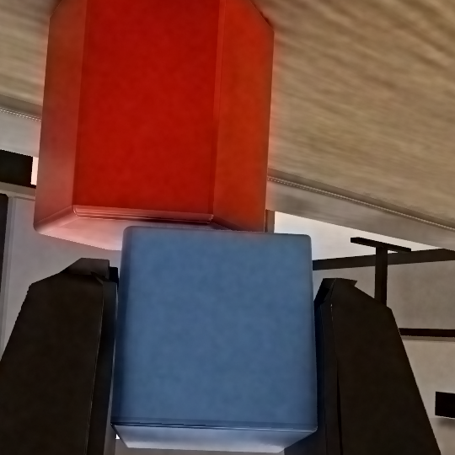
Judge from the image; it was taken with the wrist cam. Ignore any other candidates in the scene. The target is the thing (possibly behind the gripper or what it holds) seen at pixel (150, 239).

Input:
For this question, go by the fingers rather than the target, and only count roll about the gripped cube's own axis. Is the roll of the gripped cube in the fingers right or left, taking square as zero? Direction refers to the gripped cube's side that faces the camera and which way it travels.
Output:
left
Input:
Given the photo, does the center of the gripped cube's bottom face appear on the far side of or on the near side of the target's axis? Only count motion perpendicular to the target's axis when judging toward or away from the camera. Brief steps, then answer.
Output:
Leading end at (212, 266), target at (150, 239)
Gap along the axis ≈ 5.2 mm
Pushed straight on, it lands at (213, 236)
Its miss has a component of 7.3 px to the near side
Scale that way ≈ 0.89 px/mm
Offset = 7.3 / 0.89 = 8.2 mm
=> near side
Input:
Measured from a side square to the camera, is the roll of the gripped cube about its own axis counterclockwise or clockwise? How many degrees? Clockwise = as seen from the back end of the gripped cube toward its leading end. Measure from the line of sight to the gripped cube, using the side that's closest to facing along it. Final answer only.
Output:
clockwise, 3 degrees
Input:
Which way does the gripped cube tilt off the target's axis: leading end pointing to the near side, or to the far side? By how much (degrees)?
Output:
far side, 16 degrees
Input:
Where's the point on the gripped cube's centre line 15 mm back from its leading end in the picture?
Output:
(209, 352)
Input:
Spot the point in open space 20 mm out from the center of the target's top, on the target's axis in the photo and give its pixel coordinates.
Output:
(143, 349)
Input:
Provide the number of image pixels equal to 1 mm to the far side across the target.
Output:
0.9
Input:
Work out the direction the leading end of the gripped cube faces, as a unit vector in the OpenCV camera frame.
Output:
[0.03, -0.93, 0.36]
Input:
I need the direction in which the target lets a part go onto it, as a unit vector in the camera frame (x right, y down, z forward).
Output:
[0.05, -0.99, 0.10]
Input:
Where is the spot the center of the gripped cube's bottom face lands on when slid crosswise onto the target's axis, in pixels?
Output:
(148, 267)
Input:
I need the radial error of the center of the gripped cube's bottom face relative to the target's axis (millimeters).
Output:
13.9 mm
